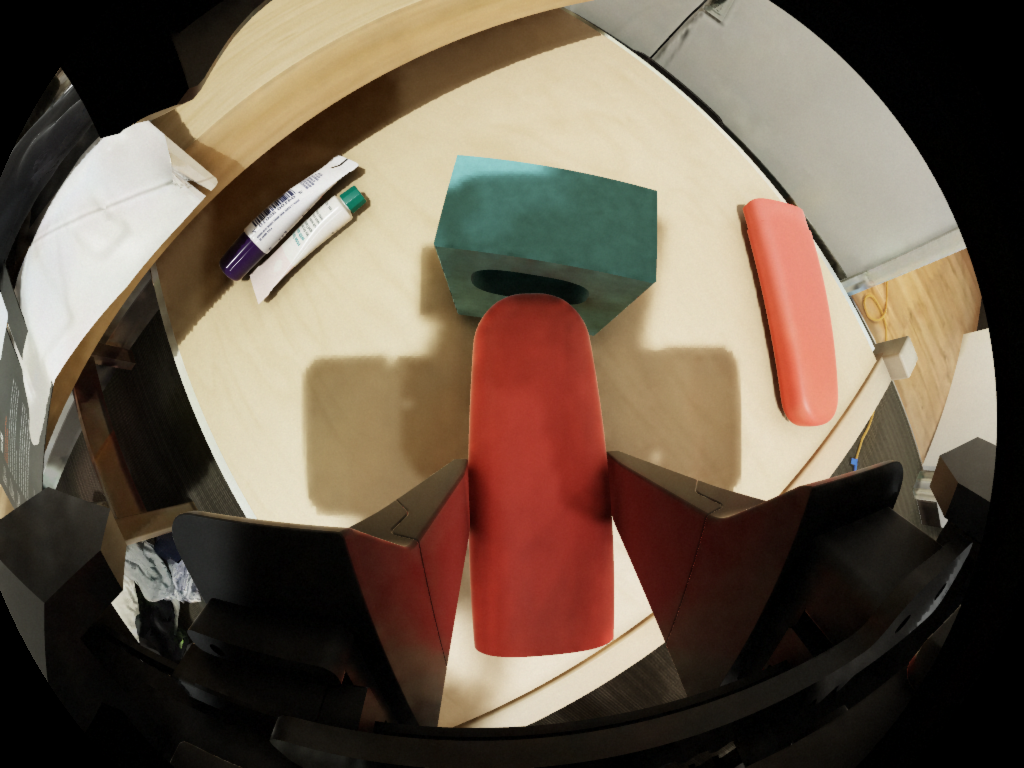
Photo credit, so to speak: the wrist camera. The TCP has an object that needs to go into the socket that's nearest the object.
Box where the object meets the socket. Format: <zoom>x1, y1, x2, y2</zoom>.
<zoom>220, 110, 760, 650</zoom>
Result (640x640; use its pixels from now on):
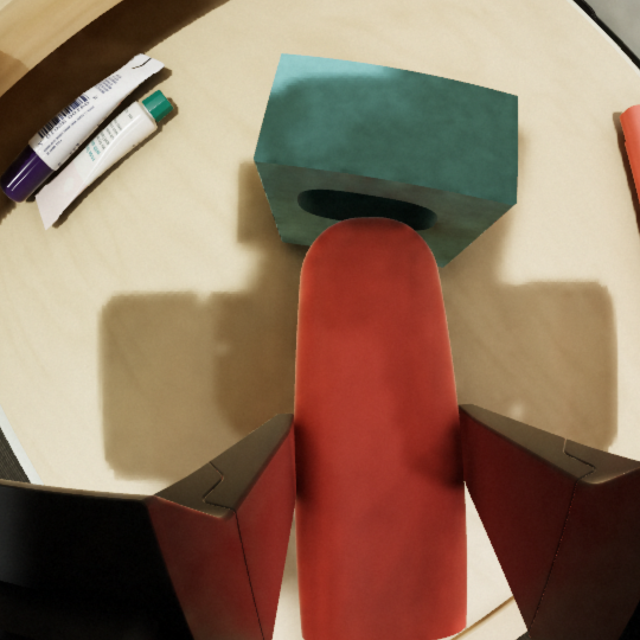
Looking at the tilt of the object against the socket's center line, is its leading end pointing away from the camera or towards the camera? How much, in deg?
away, 4°
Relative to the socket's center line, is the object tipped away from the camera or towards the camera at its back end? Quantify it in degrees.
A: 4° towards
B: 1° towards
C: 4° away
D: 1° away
A
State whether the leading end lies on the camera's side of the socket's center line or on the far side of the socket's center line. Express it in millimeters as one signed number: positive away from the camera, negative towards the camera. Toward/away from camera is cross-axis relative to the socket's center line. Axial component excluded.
+2
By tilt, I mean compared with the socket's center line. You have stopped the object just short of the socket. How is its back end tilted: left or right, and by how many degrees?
Right, 11°
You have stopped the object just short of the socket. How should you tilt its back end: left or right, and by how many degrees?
Left, 11°
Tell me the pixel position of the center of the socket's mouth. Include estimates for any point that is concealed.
(367, 211)
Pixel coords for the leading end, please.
(366, 223)
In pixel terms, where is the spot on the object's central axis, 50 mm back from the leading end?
(376, 420)
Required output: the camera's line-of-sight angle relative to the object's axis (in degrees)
68°
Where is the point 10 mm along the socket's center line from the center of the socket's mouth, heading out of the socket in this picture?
(361, 248)
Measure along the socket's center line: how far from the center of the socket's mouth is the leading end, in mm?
3 mm
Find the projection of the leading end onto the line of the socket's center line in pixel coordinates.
(365, 220)
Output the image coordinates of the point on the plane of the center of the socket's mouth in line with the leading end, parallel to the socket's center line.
(367, 214)
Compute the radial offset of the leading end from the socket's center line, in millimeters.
2 mm
